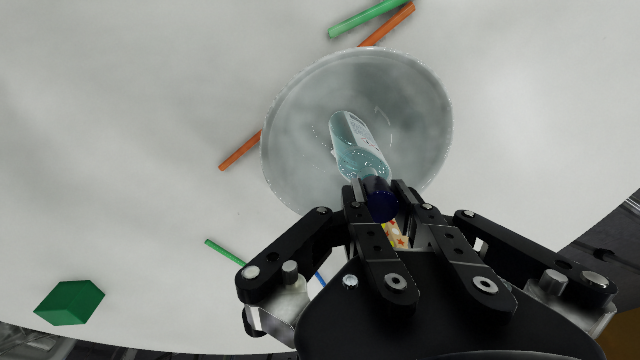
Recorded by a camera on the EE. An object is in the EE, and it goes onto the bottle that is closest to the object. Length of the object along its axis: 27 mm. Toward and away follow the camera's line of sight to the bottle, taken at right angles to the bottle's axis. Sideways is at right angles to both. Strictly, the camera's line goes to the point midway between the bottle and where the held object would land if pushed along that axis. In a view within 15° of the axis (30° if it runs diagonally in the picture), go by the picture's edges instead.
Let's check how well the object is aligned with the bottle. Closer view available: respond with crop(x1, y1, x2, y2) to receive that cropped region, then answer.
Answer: crop(310, 150, 410, 250)
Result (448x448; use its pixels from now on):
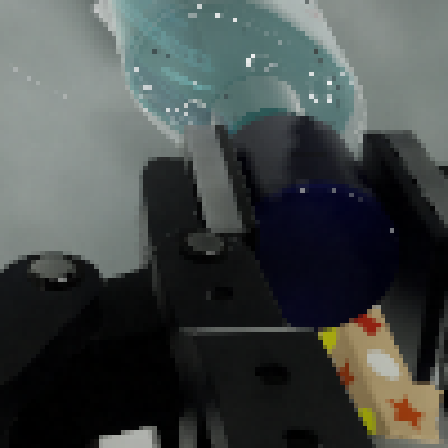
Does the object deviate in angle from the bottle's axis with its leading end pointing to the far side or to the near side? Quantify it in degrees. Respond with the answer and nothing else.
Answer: 13° to the far side
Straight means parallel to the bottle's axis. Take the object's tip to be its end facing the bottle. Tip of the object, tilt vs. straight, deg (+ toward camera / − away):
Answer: -13°
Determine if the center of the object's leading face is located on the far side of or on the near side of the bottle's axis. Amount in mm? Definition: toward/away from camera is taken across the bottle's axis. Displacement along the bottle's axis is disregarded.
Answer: 4.4 mm to the far side
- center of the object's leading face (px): (281, 179)
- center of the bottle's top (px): (255, 113)
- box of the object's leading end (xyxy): [209, 112, 355, 242]
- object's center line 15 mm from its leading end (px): (299, 223)
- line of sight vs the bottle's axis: 38°
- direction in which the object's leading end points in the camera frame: [0.03, -0.40, 0.92]
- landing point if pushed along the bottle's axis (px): (262, 131)
